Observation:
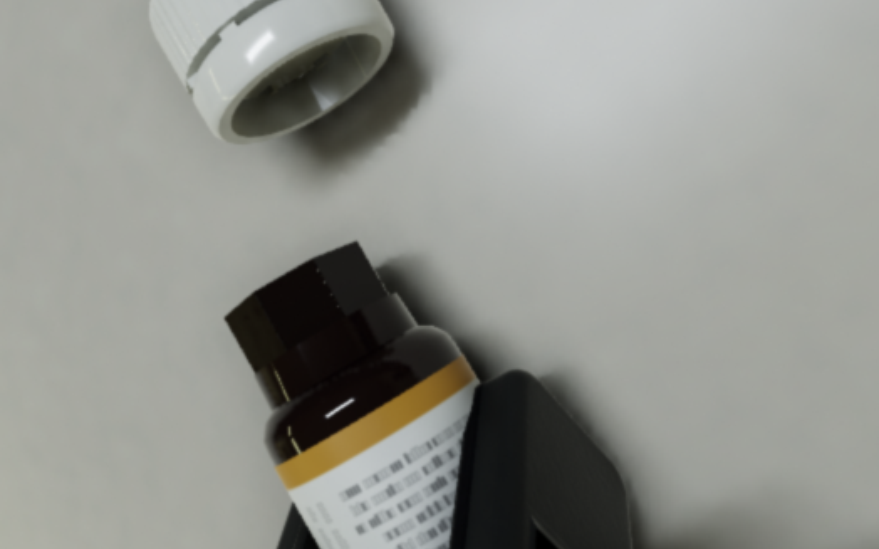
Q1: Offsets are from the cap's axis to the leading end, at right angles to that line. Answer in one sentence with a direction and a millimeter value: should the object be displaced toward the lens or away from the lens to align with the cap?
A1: It should be displaced 5.3 mm toward the lens.
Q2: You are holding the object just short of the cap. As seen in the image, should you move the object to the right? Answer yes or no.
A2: Yes
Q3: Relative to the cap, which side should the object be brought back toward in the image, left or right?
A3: Right
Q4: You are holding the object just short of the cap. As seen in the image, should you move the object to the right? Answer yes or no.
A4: Yes
